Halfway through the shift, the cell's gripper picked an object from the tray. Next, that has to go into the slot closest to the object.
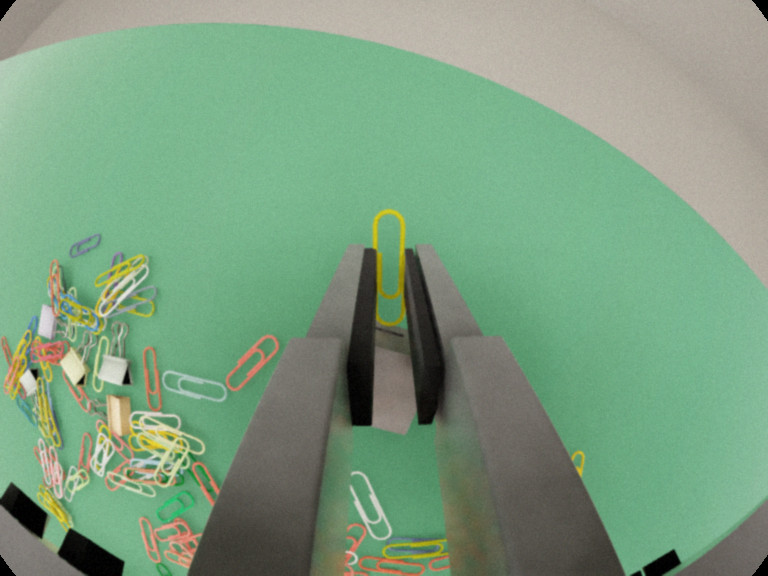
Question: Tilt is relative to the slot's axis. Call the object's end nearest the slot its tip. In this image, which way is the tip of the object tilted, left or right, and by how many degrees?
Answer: Right, 13 degrees
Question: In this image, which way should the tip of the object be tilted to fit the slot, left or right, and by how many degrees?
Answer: Left, 13 degrees
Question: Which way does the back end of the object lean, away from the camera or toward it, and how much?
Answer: Toward the camera, 8 degrees.
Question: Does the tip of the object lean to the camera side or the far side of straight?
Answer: It leans to the far side, by 8°.
